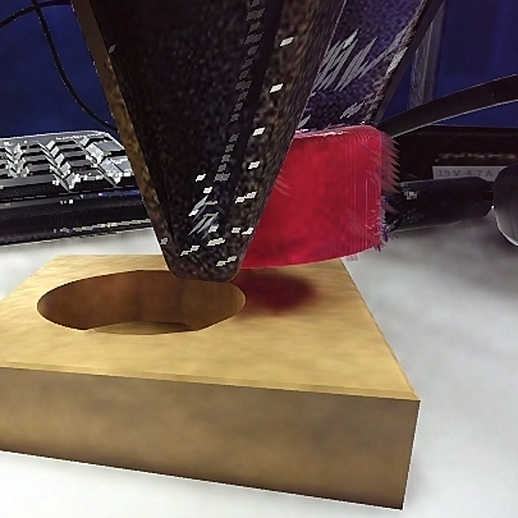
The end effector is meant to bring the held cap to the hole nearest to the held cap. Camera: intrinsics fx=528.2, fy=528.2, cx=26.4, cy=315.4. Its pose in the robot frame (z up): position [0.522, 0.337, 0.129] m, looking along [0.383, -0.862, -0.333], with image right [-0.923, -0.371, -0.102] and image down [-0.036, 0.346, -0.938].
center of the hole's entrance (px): (139, 297)
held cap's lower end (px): (273, 251)
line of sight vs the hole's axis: 71.7°
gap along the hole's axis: 7 mm
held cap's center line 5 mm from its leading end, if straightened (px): (275, 221)
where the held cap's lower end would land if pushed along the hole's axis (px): (271, 289)

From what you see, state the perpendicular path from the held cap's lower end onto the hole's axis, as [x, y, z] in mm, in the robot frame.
[21.4, 5.7, 0.0]

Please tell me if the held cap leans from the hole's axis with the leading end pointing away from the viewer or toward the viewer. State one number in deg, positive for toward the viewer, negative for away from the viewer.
2.7

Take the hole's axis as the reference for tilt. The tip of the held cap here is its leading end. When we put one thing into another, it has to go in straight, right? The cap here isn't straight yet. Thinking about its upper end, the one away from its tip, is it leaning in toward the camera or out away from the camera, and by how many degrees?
Out away from the camera, 2.7 degrees.

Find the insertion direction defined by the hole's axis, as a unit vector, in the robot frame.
[0.00, 0.00, -1.00]

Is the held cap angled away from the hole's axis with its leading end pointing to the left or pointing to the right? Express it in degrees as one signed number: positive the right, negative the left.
3.9

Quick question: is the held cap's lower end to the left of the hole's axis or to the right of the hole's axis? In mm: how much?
right, 22 mm

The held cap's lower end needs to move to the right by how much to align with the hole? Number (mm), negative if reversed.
-22
